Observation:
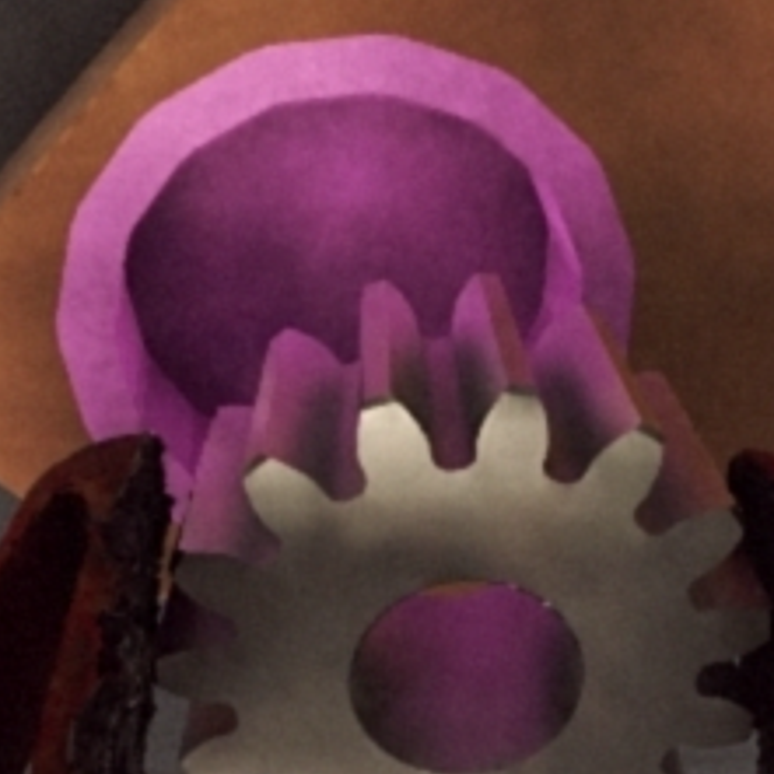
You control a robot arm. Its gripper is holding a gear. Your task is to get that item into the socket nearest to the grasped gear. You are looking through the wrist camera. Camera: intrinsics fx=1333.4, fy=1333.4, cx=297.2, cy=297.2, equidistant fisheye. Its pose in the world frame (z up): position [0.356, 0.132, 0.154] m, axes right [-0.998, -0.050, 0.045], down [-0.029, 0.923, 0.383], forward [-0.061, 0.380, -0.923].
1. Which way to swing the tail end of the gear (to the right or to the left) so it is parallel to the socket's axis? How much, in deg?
Right, 4 degrees
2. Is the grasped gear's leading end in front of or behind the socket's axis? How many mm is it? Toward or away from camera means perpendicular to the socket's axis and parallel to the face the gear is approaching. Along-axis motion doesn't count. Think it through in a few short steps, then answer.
Leading end at (448, 515), socket at (350, 324)
Gap along the axis ≈ 24.4 mm
Pushed straight in, it lands at (412, 386)
Its miss has a component of 74.3 px away from the viewer
Scale that way ≈ 9.16 px/mm
Offset = 74.3 / 9.16 = 8.1 mm
So: Behind, 8.1 mm
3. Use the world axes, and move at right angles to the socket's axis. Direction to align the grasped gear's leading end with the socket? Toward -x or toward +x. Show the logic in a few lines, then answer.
Move to the right ≈ -4.5 mm, along [-0.96, -0.29, 0.00]
Move away from the viewer ≈ -8.1 mm, along [-0.29, 0.96, 0.00]
x: -4.5 × -0.96 + -8.1 × -0.29 = 6.7 mm
So: +x
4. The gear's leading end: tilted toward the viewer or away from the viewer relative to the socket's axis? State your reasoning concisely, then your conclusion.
If it were straight, the gear would be seen about 33° from end-on
It's seen about 27° from end-on
Its tail end leans 33 - 27 = 6° toward the viewer, so its leading end points away from the viewer
So: Away
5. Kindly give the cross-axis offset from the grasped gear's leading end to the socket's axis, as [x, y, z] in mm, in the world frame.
[6.6, -6.5, 0.0]
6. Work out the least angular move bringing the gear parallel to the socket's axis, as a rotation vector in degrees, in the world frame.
[-5, -6, 0]
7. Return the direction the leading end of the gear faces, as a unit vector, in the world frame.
[-0.10, 0.09, -0.99]
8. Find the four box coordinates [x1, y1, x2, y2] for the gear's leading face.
[194, 271, 695, 720]
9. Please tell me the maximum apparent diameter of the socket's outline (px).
471 px
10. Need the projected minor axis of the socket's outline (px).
427 px
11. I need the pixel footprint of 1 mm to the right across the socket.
10.3
